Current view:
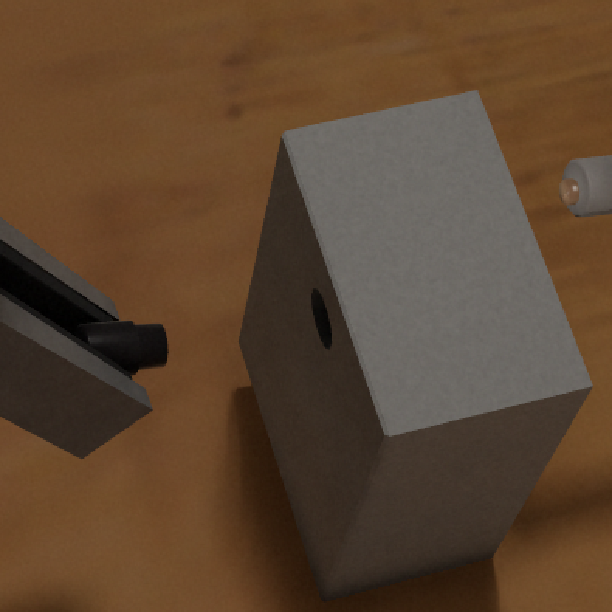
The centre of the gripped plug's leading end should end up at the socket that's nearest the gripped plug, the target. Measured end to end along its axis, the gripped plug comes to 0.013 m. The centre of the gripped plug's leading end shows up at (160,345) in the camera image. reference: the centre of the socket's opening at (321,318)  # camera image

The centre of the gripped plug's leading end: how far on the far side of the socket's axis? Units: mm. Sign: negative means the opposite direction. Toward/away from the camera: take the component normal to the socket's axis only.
-0.8
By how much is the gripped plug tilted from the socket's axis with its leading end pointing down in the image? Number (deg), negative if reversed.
7.7
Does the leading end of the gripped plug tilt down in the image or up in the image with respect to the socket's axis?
down
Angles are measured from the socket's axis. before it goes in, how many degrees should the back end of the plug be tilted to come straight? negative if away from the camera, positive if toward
-9.9°
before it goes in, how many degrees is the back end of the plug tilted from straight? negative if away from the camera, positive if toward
+9.9°
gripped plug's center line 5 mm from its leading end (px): (128,347)
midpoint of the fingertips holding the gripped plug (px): (93,376)
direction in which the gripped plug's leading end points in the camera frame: [0.93, -0.07, 0.37]
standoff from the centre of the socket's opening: 24.7 mm
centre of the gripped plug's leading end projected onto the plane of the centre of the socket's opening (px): (320,308)
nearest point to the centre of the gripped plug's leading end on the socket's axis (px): (162,355)
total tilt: 12.5 deg
